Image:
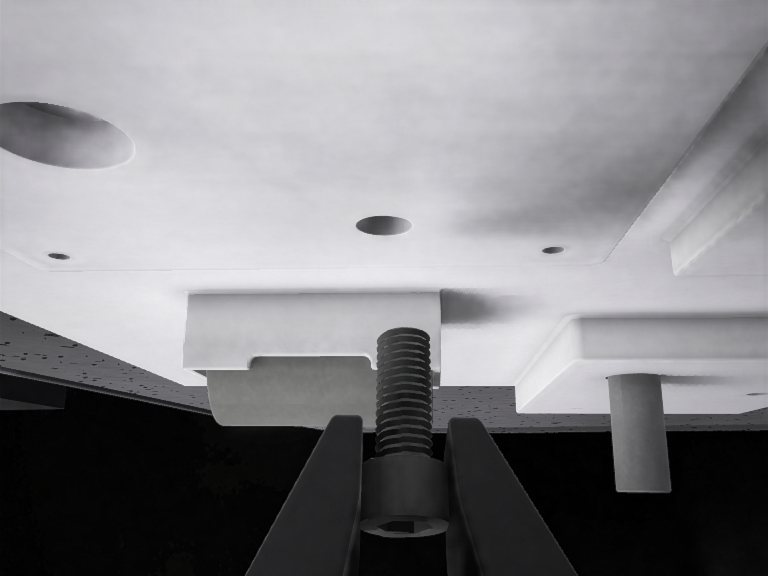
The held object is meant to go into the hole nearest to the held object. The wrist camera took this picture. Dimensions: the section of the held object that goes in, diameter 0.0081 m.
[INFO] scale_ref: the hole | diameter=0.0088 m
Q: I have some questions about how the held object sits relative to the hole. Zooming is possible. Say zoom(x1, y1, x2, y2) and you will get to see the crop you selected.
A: zoom(260, 110, 670, 520)
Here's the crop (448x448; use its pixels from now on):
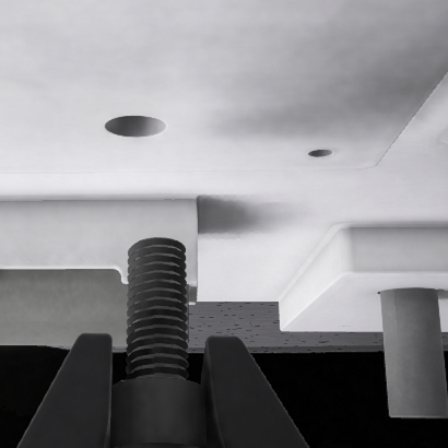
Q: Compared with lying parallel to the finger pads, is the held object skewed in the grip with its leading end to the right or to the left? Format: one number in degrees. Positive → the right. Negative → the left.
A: 0
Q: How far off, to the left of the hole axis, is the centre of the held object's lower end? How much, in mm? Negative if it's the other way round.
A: -3.1
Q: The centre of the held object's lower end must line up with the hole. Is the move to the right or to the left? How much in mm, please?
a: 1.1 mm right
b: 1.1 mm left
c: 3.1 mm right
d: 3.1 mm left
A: d
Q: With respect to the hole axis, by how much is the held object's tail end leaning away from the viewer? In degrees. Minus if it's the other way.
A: -16
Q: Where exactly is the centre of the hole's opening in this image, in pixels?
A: (135, 127)
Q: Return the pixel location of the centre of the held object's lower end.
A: (156, 249)
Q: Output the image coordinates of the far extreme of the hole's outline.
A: (136, 137)
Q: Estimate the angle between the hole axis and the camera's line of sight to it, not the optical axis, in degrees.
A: 70°
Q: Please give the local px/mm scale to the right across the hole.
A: 6.8
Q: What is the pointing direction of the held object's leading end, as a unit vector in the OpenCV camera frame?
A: [0.01, -0.86, 0.52]
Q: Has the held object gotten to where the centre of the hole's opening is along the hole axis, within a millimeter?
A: No
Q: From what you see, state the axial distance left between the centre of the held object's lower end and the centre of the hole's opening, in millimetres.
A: 18.4 mm
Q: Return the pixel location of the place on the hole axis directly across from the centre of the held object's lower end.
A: (134, 250)
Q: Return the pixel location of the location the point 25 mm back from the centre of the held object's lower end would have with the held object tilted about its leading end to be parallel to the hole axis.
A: (156, 435)
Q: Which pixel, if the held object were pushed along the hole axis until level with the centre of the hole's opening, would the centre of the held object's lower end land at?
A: (156, 126)
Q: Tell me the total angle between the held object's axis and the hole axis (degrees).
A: 16°
